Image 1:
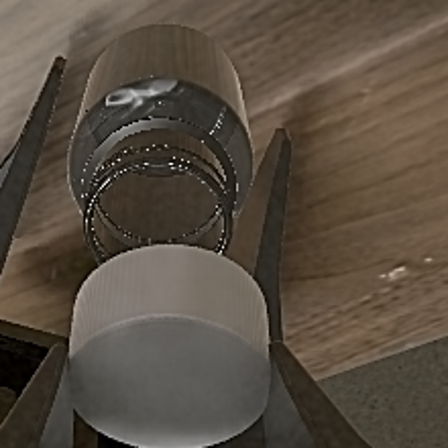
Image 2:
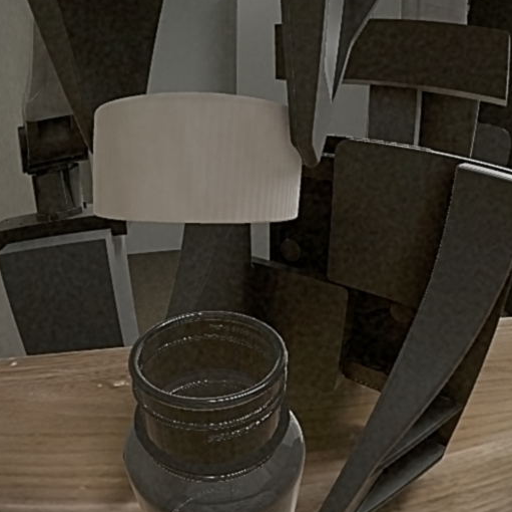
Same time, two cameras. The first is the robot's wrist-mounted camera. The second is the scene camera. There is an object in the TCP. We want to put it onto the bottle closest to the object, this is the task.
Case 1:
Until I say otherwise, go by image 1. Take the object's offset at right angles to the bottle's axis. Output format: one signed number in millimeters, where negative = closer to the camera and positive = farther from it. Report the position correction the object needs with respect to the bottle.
-4.3
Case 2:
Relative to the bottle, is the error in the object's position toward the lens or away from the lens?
Away from the lens
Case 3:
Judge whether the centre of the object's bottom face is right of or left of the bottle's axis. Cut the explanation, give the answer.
Right
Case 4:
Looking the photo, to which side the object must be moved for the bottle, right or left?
Left
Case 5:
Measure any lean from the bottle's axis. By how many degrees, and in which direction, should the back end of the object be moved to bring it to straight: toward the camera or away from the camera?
9°, toward the camera
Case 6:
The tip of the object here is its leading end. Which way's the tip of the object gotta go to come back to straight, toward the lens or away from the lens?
Away
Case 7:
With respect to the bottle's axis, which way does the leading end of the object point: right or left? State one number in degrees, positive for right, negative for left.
0
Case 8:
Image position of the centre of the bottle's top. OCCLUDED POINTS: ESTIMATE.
[157, 229]
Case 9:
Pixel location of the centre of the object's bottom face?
[169, 318]
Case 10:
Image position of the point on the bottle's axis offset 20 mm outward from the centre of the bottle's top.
[155, 278]
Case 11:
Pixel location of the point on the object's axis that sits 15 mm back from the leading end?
[167, 376]
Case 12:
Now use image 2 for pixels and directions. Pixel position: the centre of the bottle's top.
[206, 348]
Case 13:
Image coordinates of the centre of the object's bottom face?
[195, 209]
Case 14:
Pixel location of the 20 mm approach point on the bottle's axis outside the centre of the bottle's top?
[201, 257]
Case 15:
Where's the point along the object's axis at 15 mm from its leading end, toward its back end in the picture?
[199, 129]
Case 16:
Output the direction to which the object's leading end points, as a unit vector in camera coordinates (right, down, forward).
[-0.07, 0.89, 0.44]
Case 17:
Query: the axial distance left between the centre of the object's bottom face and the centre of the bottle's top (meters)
0.0277 m
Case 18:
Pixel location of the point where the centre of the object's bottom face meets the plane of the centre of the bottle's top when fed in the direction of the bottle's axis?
[202, 335]
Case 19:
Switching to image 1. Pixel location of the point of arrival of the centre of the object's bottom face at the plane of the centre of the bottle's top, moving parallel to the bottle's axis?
[170, 246]
